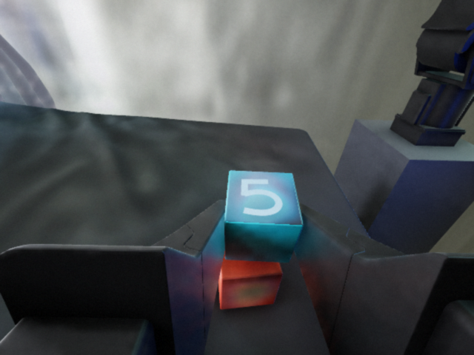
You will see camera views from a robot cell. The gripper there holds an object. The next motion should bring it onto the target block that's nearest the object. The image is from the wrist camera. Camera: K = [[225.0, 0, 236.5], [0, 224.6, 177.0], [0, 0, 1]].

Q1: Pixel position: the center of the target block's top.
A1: x=247, y=249

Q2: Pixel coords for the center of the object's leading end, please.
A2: x=256, y=234

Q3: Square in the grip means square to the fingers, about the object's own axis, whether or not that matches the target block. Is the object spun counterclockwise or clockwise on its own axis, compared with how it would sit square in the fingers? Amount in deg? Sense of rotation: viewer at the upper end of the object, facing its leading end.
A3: Clockwise, 2°

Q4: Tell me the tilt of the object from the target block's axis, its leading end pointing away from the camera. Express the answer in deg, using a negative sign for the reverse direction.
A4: 8

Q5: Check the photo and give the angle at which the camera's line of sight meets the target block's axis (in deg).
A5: 37°

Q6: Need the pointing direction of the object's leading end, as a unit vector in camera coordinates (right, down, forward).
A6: [-0.03, 0.73, 0.68]

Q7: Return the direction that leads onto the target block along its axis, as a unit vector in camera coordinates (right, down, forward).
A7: [-0.06, 0.82, 0.57]

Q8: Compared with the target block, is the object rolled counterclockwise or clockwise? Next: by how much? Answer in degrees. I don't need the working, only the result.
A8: Clockwise, 9°

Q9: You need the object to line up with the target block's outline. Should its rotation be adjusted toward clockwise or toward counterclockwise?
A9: It should be adjusted toward counterclockwise.

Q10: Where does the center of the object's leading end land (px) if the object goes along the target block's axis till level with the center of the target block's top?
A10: x=254, y=245

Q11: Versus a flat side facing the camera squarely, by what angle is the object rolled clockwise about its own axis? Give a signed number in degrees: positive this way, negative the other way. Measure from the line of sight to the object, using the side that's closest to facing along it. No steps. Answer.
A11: -9

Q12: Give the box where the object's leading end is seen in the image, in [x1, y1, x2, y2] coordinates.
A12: [224, 209, 289, 263]

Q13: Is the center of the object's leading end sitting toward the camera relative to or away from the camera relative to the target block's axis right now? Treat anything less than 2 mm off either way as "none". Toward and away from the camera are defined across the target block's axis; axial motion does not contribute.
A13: Away

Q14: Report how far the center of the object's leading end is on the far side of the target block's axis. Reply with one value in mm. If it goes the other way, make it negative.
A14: 3.7

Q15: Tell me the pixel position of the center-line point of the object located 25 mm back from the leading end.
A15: x=261, y=202

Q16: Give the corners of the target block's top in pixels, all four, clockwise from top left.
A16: x=217, y=229, x=268, y=226, x=284, y=274, x=220, y=279

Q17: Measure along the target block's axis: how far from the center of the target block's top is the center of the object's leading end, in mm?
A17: 9.0 mm
